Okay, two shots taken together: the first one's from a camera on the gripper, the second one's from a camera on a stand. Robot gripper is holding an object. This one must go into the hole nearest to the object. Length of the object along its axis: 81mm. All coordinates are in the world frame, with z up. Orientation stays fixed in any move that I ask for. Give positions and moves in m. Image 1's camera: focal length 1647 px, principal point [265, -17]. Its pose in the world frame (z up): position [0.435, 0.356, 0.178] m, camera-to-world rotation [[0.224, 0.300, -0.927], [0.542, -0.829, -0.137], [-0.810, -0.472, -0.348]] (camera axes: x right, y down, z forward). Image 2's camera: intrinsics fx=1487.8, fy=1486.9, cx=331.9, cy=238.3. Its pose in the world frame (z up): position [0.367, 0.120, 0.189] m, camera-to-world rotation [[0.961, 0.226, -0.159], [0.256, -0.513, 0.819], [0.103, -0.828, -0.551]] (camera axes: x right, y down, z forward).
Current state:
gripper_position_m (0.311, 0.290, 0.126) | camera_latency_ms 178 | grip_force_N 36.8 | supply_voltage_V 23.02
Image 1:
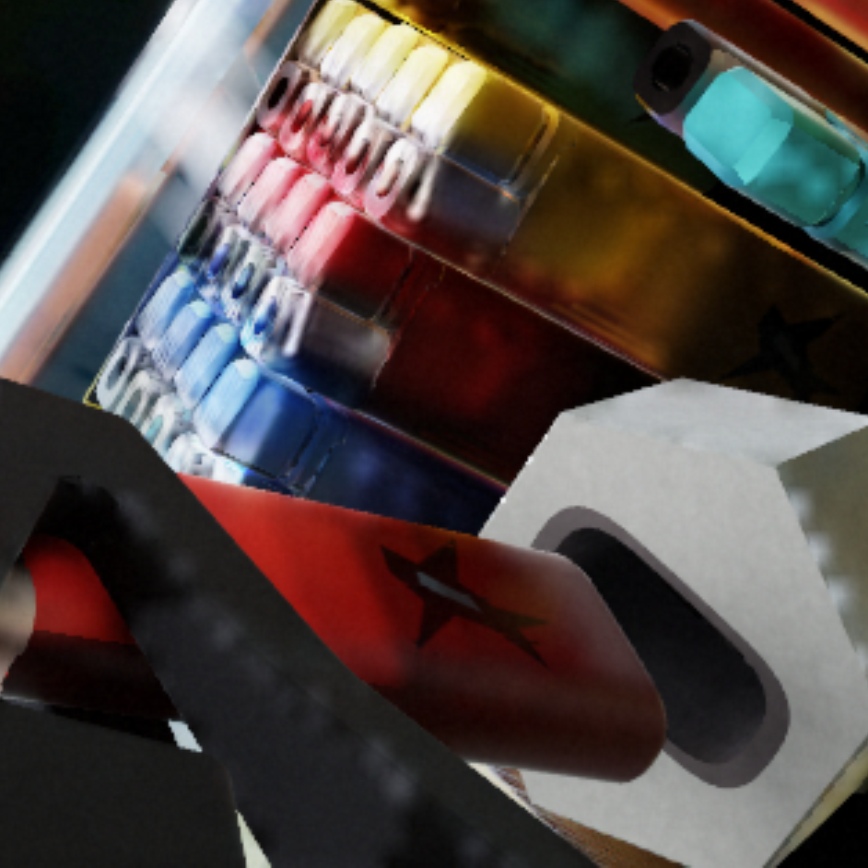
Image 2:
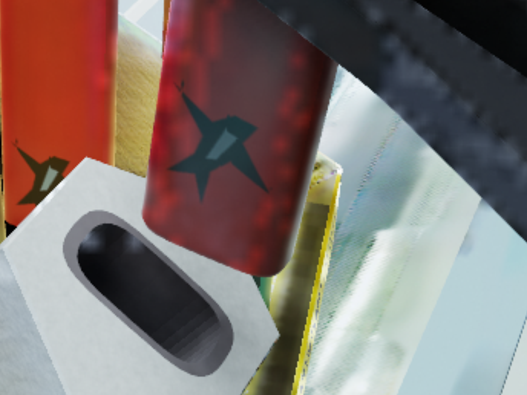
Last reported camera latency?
178 ms
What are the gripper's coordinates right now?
(0.311, 0.290, 0.126)
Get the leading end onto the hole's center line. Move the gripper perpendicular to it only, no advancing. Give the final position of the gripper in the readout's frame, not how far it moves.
(0.310, 0.287, 0.126)
